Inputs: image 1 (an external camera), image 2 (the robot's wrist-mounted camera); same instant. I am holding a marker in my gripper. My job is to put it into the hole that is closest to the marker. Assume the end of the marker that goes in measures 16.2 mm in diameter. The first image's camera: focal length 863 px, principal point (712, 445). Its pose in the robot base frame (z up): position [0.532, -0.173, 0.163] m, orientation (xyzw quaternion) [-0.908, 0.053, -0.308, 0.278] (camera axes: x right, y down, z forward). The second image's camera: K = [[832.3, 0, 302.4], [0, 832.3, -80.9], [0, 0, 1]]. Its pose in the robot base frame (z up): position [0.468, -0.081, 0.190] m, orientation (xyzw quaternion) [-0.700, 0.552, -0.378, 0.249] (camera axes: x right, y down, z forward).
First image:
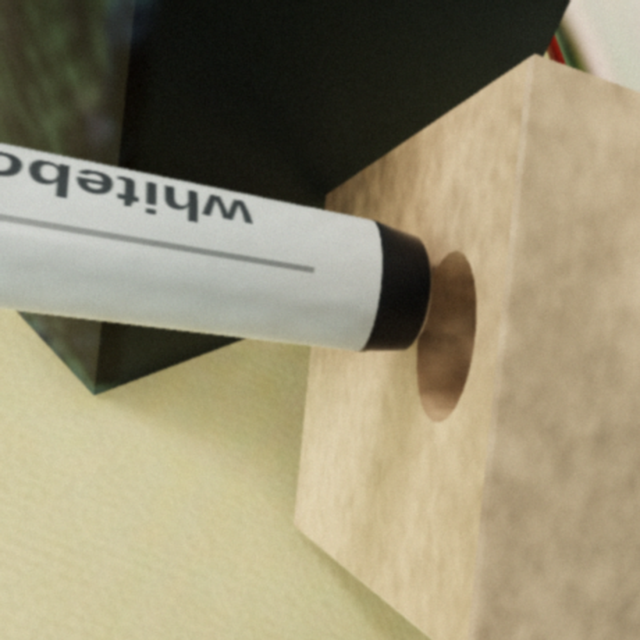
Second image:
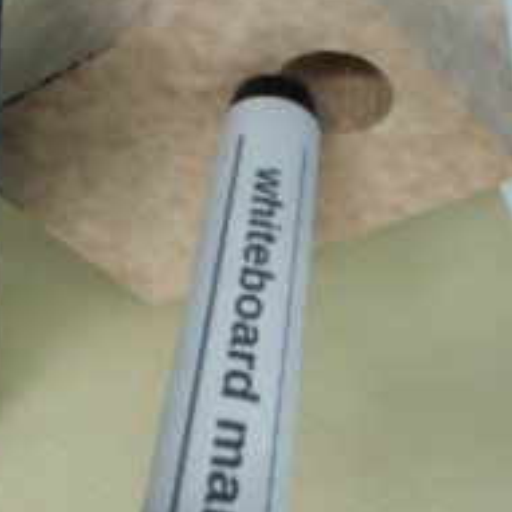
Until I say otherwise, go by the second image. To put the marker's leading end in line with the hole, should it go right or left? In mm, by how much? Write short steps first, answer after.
Leading end at (275, 99), hole at (332, 94)
Gap along the axis ≈ 1.4 mm
Pushed straight in, it lands at (276, 93)
Its miss has a component of 56.1 px left
Scale that way ≈ 5.81 px/mm
Offset = 56.1 / 5.81 = 9.7 mm
Final answer: 9.7 mm right

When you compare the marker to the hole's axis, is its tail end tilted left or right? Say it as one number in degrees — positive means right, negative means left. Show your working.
Leading end at (275, 99)
50 mm back along its center line: (229, 408)
If it were straight, that would be at (222, 407)
The difference has a component of 7.2 px right
At about 8.1 px/mm, that's 7.2 / 8.1 = 0.9 mm
Its tail end leans asin(0.9 / 50) = 1° that way, so its leading end points left
Final answer: 1

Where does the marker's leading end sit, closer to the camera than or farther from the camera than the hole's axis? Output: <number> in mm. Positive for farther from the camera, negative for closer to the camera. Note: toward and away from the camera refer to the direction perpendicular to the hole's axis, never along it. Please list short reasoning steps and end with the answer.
The second image: leading end at (275, 99), hole at (332, 94)
The first image: leading end at (416, 294), hole at (444, 337)
Let g be the gap along the axis, d the offset away from the second image's camera, and s the offset to the right in the second image
s ≈ -9.7 mm
In the second image it looks 1.9 mm out along the axis: 0.74 g + 0.67 d + 0.03 s = 1.9
In the first image it looks -4.8 mm across the axis (down is positive): 0.77 d + 0.63 s = -4.8
Solving: g = 1.4 mm, d = 1.7 mm
Final answer: 1.7
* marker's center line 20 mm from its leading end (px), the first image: (240, 266)
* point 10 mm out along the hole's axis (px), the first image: (358, 324)
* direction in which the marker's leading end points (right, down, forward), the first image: [0.80, 0.06, 0.60]
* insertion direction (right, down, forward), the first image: [0.80, 0.07, 0.59]
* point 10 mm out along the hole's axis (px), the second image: (328, 141)
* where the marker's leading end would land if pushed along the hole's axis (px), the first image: (427, 296)

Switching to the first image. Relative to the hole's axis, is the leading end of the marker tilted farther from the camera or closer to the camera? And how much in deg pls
1° farther

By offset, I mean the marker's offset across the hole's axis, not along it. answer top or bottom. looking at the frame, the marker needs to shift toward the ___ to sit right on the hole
bottom

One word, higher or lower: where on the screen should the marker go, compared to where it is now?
lower
